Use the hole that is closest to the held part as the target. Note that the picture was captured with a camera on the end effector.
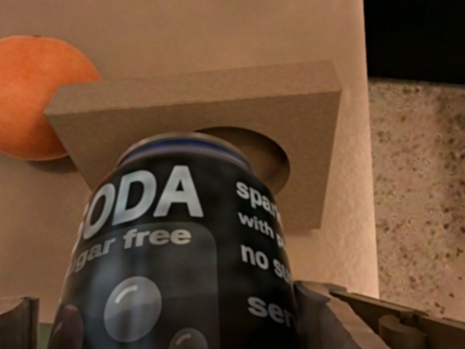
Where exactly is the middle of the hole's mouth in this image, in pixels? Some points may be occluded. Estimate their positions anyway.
[225, 173]

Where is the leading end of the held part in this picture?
[185, 183]

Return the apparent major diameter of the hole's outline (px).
129

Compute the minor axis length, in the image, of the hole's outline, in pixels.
83

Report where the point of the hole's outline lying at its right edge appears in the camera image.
[288, 177]

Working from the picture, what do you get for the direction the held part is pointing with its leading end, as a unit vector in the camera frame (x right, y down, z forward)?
[-0.02, -0.68, 0.74]

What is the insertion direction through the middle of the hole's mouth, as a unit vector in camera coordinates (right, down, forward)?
[0.04, -0.71, 0.70]

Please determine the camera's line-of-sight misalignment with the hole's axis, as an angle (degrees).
50

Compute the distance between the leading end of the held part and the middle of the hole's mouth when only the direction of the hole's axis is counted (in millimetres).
23.6

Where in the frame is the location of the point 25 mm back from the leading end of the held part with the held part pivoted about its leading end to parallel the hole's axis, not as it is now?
[178, 242]

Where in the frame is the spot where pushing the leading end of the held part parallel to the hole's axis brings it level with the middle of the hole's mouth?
[190, 140]

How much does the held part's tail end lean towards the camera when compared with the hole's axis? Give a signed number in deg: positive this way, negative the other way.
3

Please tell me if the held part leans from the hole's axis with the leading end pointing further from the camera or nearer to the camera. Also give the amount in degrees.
3° further

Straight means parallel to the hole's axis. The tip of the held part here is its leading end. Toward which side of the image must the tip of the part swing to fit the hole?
Right

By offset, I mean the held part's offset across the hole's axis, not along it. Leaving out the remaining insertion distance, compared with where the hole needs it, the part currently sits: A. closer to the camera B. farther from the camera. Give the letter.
A

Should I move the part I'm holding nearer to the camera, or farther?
I should move it farther.

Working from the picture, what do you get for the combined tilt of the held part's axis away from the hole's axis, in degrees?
4
